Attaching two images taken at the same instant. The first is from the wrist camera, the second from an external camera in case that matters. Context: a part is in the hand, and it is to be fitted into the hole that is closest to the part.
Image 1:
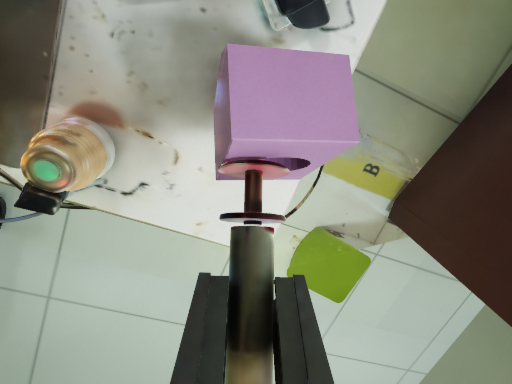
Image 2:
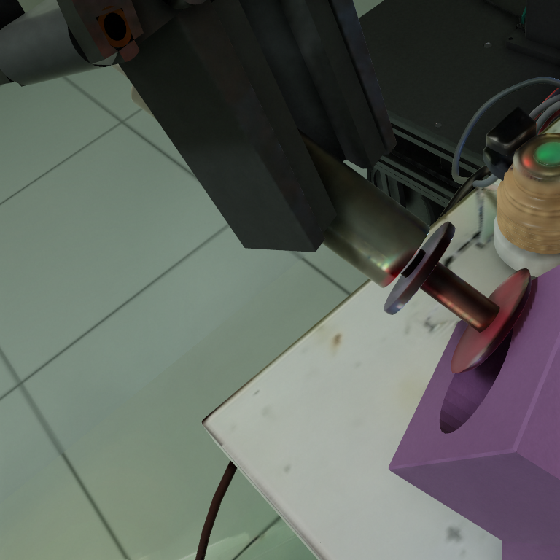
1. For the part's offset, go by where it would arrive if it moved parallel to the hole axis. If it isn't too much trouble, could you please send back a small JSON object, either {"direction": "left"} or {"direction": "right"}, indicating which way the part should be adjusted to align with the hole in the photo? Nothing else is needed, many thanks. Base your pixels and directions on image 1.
{"direction": "right"}

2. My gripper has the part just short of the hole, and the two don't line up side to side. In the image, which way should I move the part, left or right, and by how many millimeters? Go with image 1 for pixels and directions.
Right, 10.4 mm

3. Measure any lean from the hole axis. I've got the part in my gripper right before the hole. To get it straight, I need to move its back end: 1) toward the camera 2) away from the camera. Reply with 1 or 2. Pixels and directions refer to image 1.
2

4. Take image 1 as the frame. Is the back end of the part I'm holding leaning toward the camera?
Yes.

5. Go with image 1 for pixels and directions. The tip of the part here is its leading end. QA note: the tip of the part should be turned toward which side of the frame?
Left

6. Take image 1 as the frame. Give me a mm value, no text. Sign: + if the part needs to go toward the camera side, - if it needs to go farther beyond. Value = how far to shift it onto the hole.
-8.2

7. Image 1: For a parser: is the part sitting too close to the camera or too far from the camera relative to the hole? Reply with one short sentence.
It is too close to the camera.

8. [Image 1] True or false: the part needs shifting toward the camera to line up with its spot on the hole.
False
